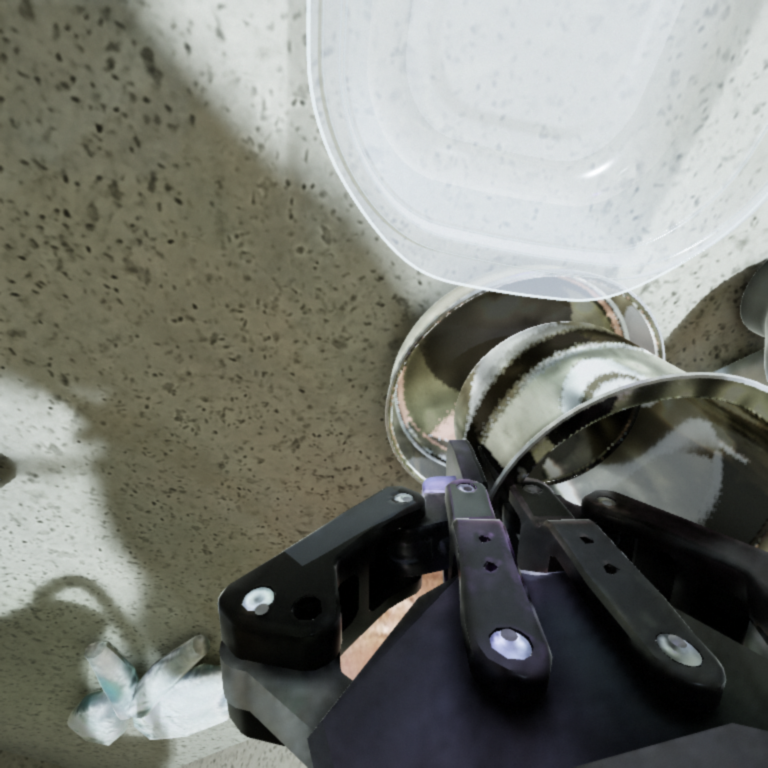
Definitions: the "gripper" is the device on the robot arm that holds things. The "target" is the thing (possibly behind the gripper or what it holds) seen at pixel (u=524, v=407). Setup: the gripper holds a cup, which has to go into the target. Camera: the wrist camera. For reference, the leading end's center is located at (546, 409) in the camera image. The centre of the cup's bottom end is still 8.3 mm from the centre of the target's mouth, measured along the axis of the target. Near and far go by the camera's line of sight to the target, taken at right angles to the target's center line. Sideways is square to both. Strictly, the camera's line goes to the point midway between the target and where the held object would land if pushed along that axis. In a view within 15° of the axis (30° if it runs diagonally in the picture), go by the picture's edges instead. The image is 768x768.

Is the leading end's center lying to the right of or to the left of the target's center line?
Right

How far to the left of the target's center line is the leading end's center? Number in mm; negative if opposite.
-8

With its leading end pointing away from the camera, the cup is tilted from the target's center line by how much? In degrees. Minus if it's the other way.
8

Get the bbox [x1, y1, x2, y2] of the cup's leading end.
[454, 321, 639, 483]

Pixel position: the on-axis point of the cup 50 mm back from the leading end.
(600, 476)

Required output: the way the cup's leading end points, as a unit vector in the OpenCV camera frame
[-0.05, -0.43, 0.90]

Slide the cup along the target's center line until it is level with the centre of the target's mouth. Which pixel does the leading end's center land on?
(539, 399)
